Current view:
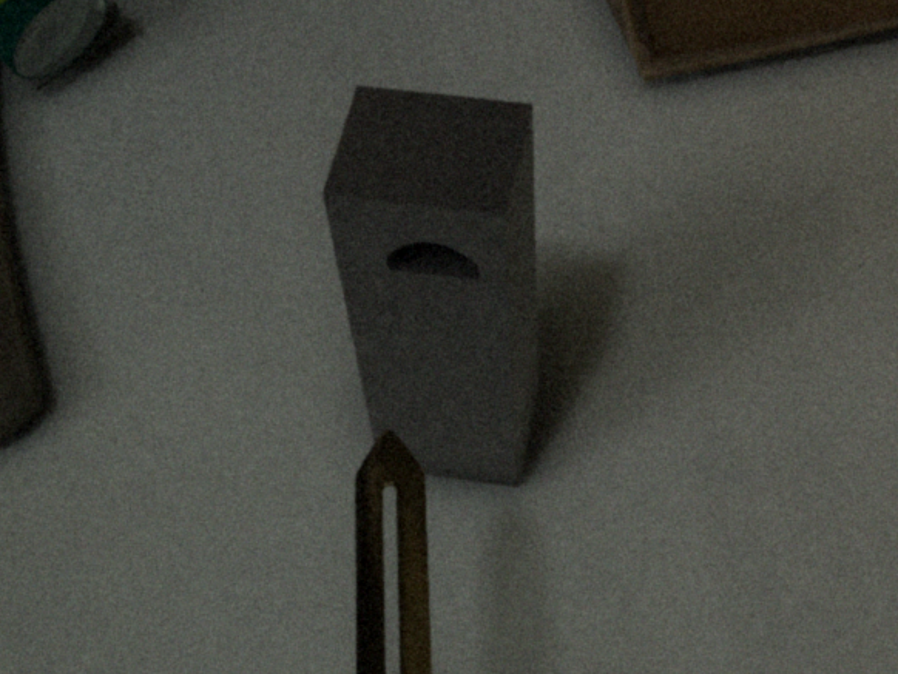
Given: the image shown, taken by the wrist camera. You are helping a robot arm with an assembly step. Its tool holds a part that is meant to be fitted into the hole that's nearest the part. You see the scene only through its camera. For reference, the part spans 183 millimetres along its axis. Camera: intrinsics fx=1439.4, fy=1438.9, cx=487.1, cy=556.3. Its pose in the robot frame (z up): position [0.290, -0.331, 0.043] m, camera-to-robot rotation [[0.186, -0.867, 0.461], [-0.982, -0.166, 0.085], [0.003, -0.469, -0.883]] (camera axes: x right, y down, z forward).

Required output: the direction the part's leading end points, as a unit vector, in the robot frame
[0.97, 0.23, 0.01]
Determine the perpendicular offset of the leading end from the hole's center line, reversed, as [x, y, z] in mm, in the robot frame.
[0.0, 0.2, 0.2]
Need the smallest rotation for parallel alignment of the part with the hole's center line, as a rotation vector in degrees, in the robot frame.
[0, 0, -13]
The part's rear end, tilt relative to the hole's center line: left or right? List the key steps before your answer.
Leading end at (388, 430)
30 mm back along its center line: (391, 622)
If it were straight, that would be at (338, 618)
The difference has a component of 52.1 px right
At about 7.58 px/mm, that's 52.1 / 7.58 = 6.9 mm
Its rear end leans asin(6.9 / 30) = 13° that way, so its leading end points left
Final answer: Right
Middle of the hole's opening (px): (432, 259)
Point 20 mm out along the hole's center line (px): (403, 365)
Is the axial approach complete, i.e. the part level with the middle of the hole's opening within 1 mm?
No
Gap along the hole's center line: 31.3 mm
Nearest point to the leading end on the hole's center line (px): (386, 429)
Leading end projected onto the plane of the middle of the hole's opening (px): (433, 260)
